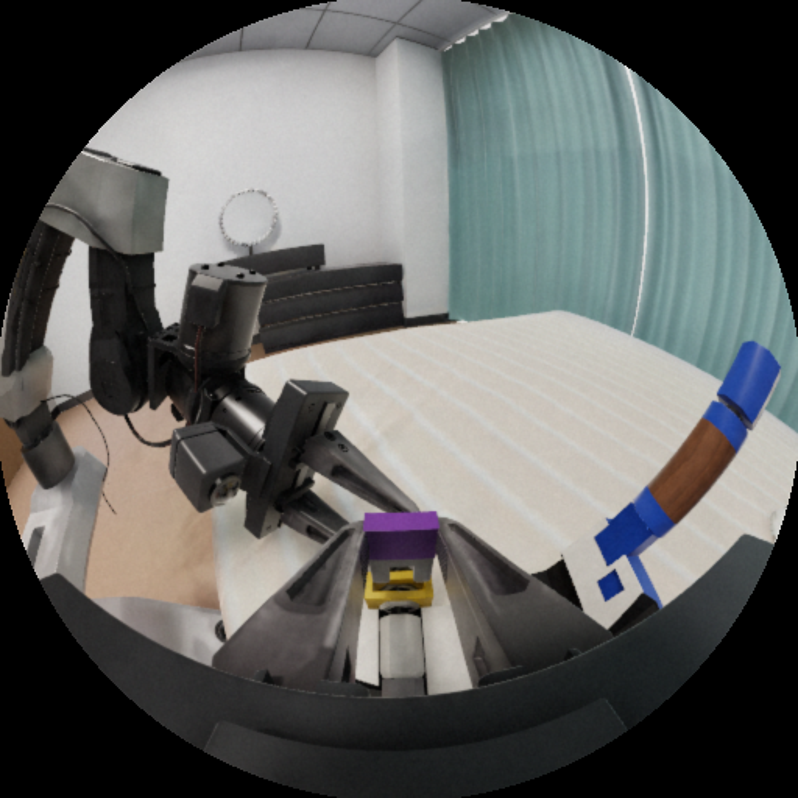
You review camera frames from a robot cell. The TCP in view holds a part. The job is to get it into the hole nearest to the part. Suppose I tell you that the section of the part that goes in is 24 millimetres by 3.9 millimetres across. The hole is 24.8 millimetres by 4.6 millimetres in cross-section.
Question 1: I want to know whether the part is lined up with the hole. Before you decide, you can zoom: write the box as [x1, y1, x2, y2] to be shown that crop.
[320, 480, 480, 640]
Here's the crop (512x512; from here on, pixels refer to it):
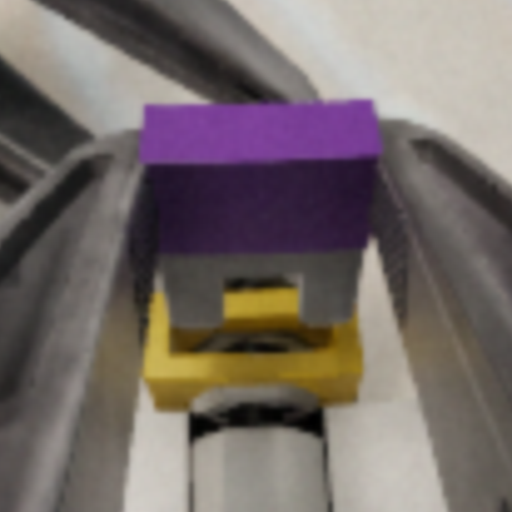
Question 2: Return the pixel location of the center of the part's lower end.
[261, 323]
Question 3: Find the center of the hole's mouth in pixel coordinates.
[252, 335]
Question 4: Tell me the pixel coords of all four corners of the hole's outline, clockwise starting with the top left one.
[169, 318], [334, 312], [337, 349], [168, 355]
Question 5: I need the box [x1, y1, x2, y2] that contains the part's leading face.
[177, 310, 346, 332]
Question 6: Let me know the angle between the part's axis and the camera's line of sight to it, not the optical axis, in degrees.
28
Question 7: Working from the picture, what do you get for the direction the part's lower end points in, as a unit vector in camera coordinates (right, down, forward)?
[0.01, 0.91, 0.42]
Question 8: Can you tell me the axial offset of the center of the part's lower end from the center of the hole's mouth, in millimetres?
14
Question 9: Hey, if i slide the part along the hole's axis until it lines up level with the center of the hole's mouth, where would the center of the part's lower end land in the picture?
[262, 355]
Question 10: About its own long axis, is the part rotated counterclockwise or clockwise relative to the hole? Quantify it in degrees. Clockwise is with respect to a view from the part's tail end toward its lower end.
0°
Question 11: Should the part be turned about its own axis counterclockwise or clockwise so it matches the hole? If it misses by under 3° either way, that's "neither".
neither
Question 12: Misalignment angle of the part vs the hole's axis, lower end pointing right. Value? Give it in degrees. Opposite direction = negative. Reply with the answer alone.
-1
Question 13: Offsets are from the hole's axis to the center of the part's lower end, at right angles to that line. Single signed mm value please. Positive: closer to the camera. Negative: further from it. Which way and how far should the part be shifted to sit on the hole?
-3
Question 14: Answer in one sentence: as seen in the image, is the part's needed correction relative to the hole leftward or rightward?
Its needed correction is leftward.
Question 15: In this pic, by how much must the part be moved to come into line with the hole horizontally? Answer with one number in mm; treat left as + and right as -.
+1 mm
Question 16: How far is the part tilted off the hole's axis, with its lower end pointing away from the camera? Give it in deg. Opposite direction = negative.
-6
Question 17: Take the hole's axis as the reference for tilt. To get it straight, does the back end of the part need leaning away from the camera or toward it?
Toward the camera
